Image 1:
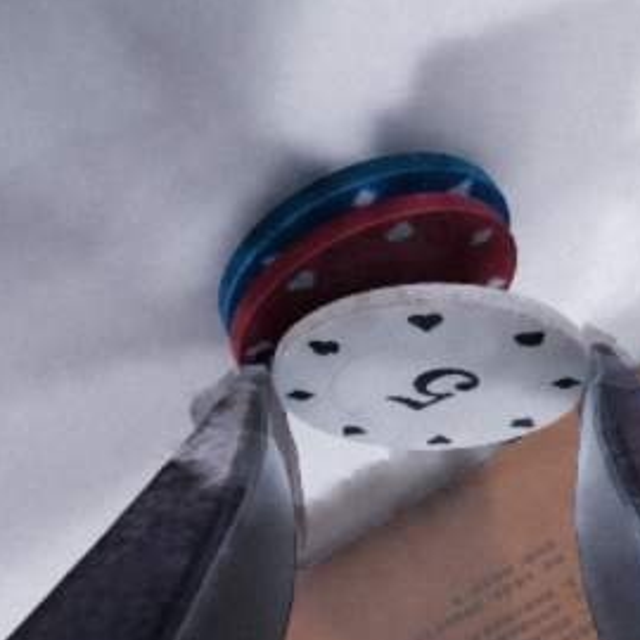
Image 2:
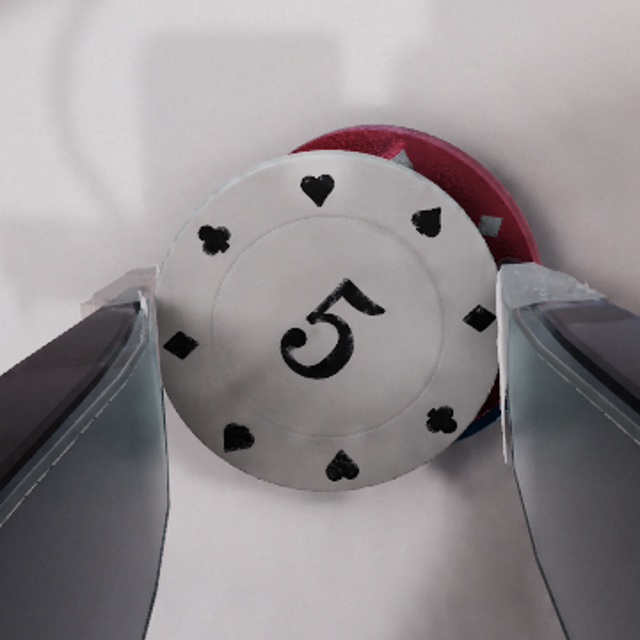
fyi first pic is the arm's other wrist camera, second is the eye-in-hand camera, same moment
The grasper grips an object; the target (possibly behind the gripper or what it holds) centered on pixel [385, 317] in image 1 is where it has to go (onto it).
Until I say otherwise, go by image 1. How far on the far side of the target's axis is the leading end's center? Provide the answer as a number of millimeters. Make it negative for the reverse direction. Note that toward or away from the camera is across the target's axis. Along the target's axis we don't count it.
-0.1

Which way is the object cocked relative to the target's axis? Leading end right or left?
Right

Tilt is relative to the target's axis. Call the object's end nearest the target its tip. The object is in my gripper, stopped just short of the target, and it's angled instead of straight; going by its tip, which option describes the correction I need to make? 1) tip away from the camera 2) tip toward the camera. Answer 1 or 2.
2

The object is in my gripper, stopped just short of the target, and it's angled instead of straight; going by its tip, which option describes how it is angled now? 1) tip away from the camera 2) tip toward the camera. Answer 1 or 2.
1

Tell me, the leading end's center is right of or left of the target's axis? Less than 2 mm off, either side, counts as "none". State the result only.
Right

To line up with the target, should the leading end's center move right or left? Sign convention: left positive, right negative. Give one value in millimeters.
2.5
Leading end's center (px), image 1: [434, 368]
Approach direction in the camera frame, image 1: [-0.44, -0.81, 0.38]
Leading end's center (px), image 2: [328, 319]
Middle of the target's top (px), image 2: [378, 287]
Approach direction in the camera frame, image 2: [0.38, -0.19, 0.91]
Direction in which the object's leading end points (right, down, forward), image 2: [-0.02, -0.18, 0.98]
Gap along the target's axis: 9.8 mm
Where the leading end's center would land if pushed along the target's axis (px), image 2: [359, 290]
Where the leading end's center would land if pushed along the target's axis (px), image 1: [402, 308]
